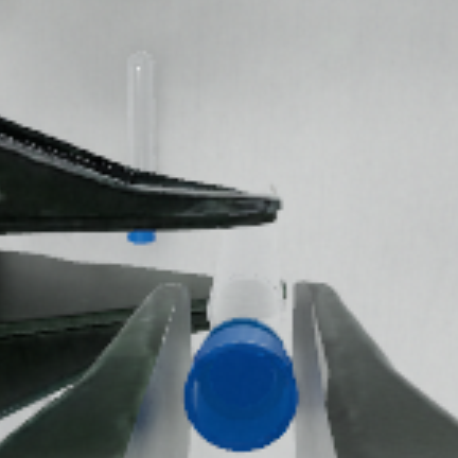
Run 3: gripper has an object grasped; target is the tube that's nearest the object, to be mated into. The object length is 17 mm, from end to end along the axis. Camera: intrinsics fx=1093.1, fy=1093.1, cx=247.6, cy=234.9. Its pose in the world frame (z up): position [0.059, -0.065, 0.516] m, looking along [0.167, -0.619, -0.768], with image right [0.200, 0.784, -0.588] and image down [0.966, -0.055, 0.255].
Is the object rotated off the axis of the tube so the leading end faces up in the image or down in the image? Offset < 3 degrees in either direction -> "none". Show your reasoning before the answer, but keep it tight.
Leading end at (243, 356)
10 mm back along its center line: (241, 380)
If it were straight, that would be at (241, 380)
The difference has a component of 0.0 px up in the image
At about 8.13 px/mm, that's 0.0 / 8.13 = 0.0 mm
Its rear end leans asin(0.0 / 10) = 0° that way
=> none

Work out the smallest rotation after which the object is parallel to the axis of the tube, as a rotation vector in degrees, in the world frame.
[0, 0, 0]

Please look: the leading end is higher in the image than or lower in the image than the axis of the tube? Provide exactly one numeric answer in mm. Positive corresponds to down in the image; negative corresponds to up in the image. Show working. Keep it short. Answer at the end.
Leading end at (243, 356), tube at (246, 311)
Gap along the axis ≈ 33.3 mm
Pushed straight in, it lands at (246, 296)
Its miss has a component of 15.0 px up in the image
Scale that way ≈ 6.19 px/mm
Offset = 15.0 / 6.19 = 2.4 mm
=> -2.4

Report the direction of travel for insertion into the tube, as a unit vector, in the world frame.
[0.00, -0.59, -0.81]

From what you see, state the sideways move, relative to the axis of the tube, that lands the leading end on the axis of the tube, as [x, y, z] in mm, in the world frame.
[2.4, -0.5, 0.3]

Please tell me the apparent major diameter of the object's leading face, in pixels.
86 px

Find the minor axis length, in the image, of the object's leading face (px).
82 px

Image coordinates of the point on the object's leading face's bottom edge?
(243, 397)

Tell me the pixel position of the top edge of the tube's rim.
(246, 276)

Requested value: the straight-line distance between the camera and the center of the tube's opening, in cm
17.3 cm

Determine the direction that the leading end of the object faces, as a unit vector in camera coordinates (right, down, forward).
[0.01, -0.17, 0.98]
